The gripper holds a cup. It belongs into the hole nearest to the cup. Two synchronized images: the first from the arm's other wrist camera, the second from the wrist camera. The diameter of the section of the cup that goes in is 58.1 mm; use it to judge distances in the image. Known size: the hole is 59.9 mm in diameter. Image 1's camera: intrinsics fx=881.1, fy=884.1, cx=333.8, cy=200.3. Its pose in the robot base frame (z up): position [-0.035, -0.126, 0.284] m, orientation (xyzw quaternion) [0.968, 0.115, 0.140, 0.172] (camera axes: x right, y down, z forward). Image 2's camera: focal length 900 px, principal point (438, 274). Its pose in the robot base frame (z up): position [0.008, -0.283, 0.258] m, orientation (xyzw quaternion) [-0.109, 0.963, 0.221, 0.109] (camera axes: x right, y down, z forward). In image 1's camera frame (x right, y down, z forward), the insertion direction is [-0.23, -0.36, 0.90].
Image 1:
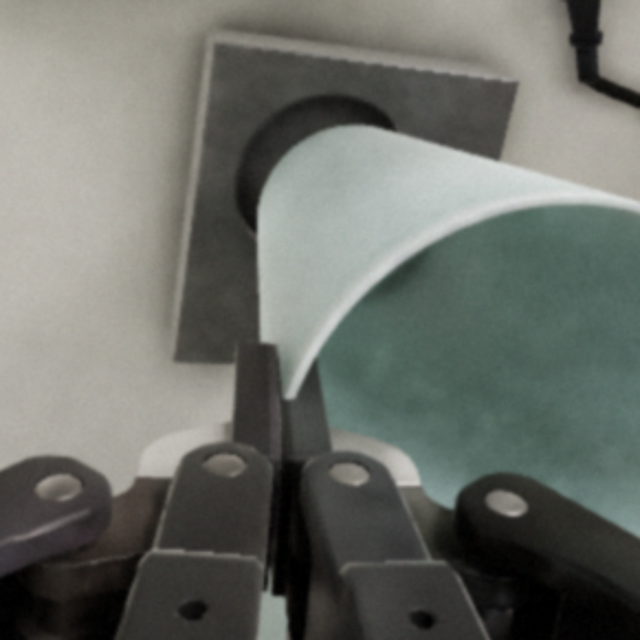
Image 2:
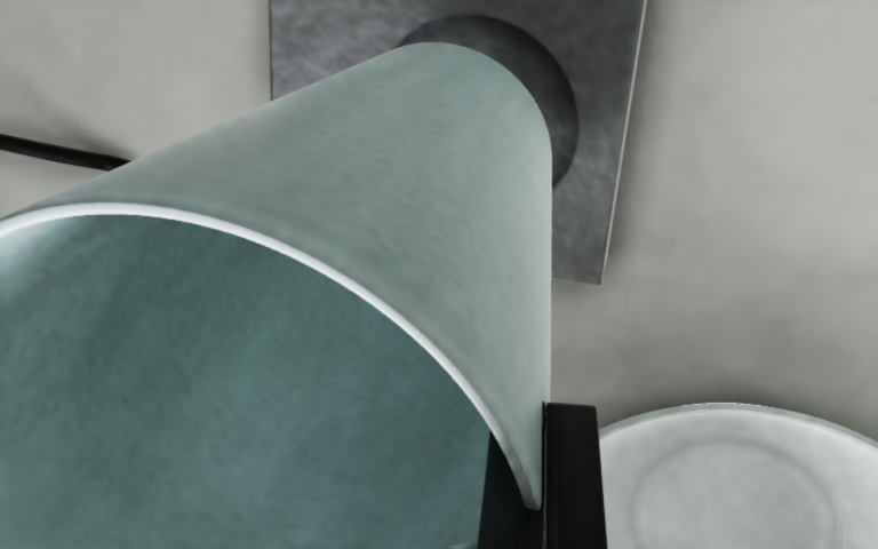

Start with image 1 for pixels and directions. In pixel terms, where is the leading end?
(348, 215)
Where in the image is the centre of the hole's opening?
(325, 183)
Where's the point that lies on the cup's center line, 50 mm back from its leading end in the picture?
(396, 276)
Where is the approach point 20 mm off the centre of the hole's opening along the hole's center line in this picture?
(340, 206)
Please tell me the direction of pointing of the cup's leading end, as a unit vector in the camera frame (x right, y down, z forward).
[-0.22, -0.29, 0.93]
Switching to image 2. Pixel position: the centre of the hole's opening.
(469, 125)
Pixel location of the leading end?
(441, 151)
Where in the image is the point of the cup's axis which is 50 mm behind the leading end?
(382, 241)
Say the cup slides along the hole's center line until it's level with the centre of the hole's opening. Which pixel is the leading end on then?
(465, 124)
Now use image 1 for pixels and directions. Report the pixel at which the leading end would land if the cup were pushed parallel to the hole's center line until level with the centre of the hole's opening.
(328, 184)
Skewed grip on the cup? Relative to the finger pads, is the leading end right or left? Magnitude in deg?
left, 8°
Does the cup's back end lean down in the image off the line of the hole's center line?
no
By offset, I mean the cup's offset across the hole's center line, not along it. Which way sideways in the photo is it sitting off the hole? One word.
right
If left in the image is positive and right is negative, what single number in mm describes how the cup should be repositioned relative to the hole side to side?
+0.9 mm
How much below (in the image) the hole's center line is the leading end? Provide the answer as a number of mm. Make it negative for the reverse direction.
0.3
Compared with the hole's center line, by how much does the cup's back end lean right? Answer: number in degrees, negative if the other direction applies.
-1
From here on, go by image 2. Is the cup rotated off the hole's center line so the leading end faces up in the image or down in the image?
up
